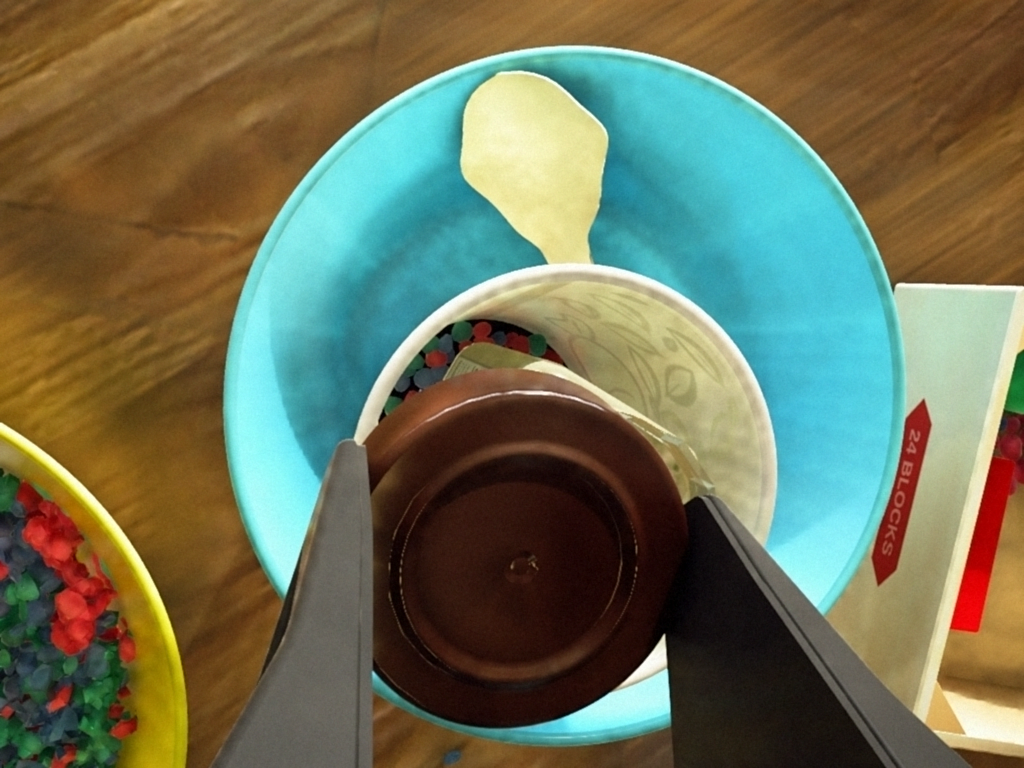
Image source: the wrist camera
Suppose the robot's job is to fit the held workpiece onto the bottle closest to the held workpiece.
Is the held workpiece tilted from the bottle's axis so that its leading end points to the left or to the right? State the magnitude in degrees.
0°
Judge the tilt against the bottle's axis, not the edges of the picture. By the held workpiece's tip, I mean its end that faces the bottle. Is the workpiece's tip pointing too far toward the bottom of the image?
No
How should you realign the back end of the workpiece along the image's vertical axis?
Tilt it up
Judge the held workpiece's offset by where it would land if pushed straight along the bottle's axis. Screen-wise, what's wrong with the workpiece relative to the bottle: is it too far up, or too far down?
It's too far up on the screen.
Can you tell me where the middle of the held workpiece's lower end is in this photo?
(500, 532)
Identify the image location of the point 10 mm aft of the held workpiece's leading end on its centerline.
(516, 561)
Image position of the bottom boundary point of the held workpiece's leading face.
(496, 686)
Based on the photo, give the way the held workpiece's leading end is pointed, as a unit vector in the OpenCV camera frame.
[-0.21, -0.23, 0.95]
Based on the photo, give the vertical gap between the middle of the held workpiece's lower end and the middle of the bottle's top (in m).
0.0358
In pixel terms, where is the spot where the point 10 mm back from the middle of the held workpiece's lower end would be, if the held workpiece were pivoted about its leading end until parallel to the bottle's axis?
(516, 551)
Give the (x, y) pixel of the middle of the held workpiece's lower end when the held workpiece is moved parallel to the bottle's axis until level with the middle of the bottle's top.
(457, 481)
